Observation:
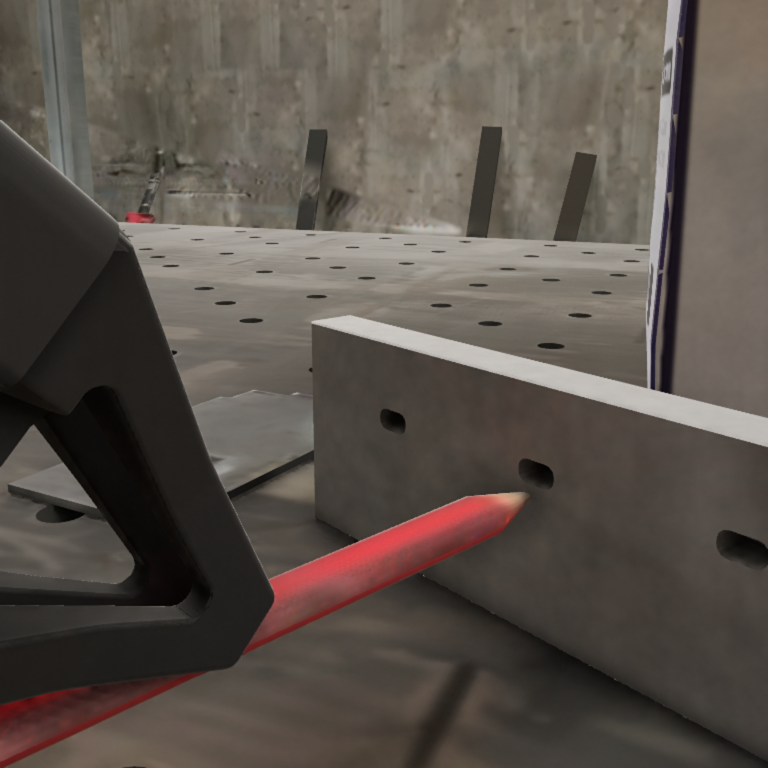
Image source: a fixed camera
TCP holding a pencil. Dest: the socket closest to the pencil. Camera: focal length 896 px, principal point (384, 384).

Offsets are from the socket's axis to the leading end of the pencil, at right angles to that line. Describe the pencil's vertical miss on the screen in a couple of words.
Too far down
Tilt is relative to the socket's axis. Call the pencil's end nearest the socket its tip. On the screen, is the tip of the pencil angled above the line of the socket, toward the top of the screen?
Yes
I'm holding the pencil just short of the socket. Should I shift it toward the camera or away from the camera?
I should shift it toward the camera.
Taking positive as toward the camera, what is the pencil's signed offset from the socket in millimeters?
-2.5 mm
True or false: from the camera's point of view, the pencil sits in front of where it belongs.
False
